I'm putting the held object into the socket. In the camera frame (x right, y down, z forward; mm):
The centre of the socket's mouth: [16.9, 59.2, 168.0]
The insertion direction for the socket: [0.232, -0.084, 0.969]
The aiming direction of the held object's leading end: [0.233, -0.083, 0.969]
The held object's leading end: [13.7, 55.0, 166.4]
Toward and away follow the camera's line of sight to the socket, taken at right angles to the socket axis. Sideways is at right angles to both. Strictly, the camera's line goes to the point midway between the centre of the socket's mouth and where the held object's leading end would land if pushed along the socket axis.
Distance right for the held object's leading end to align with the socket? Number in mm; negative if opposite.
4.0
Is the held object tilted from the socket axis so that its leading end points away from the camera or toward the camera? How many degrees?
0 degrees
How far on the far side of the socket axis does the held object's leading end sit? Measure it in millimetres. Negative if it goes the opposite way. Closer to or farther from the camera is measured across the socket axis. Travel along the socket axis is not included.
-3.2
